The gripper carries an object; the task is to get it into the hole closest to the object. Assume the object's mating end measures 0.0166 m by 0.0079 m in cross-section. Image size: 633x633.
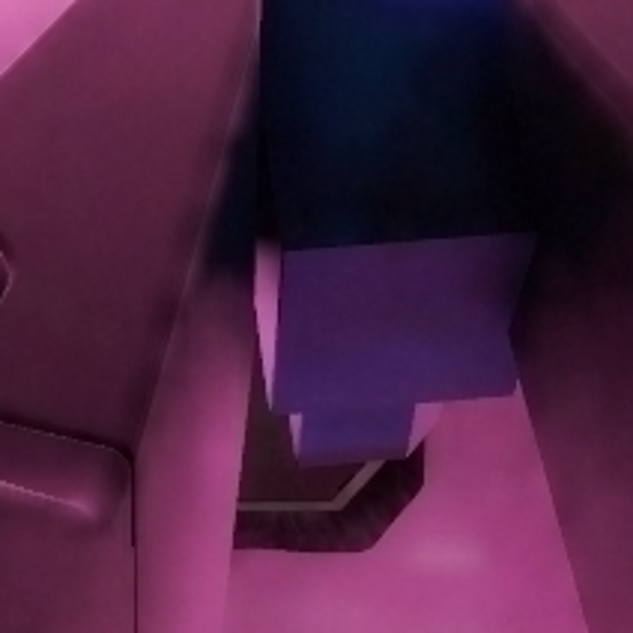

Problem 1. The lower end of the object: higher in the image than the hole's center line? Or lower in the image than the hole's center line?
higher

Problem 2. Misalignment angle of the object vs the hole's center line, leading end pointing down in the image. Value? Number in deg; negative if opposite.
27

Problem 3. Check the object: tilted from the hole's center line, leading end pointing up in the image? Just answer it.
no

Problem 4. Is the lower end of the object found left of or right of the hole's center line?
right

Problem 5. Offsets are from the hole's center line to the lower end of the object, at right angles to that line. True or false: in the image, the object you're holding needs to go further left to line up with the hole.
True

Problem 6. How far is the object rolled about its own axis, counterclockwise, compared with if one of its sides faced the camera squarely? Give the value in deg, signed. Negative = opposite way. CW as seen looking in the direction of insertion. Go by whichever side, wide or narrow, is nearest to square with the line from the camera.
15

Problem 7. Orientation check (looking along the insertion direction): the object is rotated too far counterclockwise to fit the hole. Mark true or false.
True

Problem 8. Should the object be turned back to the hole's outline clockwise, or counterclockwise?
clockwise

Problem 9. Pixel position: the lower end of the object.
x=348, y=317

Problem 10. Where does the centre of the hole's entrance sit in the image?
x=311, y=359

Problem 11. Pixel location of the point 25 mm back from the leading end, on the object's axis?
x=379, y=57

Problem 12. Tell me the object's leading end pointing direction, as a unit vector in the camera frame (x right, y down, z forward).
[0.01, 0.67, 0.74]

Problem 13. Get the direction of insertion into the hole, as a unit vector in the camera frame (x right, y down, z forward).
[0.01, 0.26, 0.96]

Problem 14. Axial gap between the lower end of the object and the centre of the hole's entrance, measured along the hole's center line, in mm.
Unclear when looking along the axis: roughly 7 to 22 mm. A side view would settle it.

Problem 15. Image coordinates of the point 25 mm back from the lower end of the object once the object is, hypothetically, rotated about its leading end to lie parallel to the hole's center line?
x=392, y=307

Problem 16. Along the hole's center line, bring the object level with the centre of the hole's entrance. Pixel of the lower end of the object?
x=325, y=322

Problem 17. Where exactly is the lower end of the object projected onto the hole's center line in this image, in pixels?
x=332, y=359
